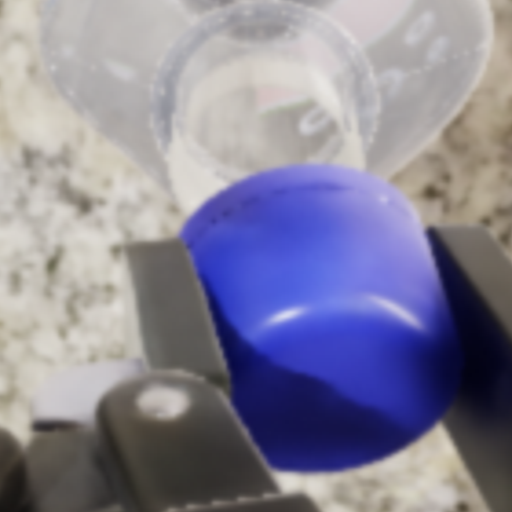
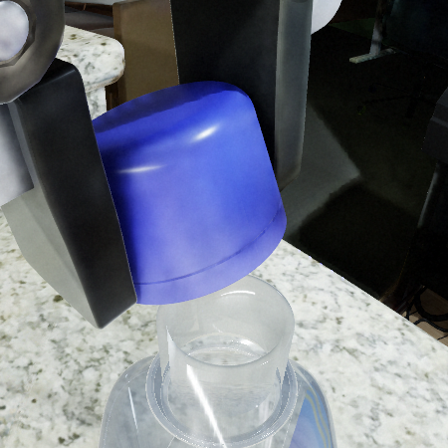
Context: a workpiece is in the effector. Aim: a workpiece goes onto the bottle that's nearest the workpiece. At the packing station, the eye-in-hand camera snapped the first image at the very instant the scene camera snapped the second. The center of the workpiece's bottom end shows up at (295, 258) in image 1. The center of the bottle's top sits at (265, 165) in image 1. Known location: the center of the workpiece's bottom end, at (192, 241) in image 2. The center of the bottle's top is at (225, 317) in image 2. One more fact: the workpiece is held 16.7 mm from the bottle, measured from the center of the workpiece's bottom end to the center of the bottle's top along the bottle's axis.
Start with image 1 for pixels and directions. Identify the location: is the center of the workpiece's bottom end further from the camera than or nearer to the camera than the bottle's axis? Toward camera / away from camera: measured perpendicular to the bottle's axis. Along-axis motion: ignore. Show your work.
Image 1: leading end at (295, 258), bottle at (265, 165)
Image 2: leading end at (192, 241), bottle at (225, 317)
Let g be the gap along the axis, d the offset away from image 1's camera, and s the offset to the right in image 1
s ≈ 3.0 mm
In image 1 it looks 11.3 mm out along the axis: 0.39 g + 0.92 d - 0.02 s = 11.3
In image 2 it looks 11.8 mm out along the axis: 0.67 g + 0.45 d - 0.59 s = 11.8
Solving: g = 16.7 mm, d = 5.3 mm
So: further
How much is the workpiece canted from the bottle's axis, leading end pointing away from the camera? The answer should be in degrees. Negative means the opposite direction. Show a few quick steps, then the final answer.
Leading end at (295, 258)
20 mm back along its center line: (327, 386)
If it were straight, that would be at (302, 342)
The difference has a component of 50.9 px further from the camera
At about 8.01 px/mm, that's 50.9 / 8.01 = 6.4 mm
Its tail end leans asin(6.4 / 20) = 19° that way, so its leading end points nearer to the camera
So: -19
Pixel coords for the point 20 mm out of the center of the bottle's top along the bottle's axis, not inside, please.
(268, 232)
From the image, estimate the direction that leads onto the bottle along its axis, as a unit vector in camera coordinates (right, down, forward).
[0.14, -0.37, 0.92]
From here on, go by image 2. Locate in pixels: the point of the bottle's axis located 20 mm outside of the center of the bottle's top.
(230, 230)
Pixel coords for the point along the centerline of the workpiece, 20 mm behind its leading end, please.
(148, 128)
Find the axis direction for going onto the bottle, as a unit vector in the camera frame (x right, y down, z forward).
[-0.05, 0.68, 0.73]
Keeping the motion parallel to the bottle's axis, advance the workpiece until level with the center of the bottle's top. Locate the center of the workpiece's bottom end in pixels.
(193, 312)
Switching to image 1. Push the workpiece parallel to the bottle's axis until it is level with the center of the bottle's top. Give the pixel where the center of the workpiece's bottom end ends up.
(290, 200)
